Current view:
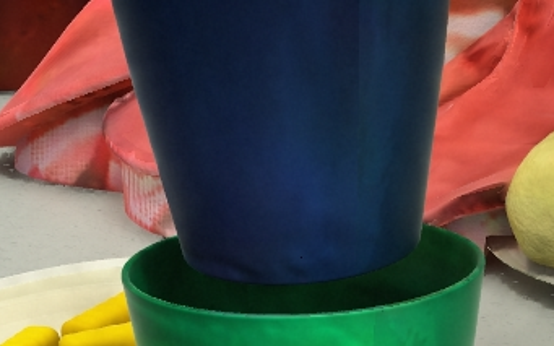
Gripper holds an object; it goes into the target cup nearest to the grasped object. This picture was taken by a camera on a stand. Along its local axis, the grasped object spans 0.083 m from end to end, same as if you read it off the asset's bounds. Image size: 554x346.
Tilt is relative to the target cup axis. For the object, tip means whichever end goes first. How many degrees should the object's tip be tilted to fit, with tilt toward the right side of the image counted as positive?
-2°

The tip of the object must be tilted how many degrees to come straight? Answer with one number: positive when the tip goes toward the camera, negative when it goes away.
+3°

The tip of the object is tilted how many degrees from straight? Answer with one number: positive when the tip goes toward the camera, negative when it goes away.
-3°

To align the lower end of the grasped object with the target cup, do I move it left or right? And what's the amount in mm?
0.0 mm

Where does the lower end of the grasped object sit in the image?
(301, 246)

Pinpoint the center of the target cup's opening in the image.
(302, 262)

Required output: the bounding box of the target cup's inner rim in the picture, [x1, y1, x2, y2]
[128, 216, 477, 313]

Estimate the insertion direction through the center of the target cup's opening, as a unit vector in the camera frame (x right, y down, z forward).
[0.06, 0.96, 0.27]

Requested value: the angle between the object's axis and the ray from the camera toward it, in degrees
72

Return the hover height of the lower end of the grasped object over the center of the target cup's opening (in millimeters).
3.6

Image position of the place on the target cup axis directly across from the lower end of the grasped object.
(301, 246)

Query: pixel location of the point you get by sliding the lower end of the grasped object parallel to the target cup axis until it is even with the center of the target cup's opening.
(302, 262)

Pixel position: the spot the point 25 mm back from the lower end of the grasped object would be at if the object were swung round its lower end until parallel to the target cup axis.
(296, 133)
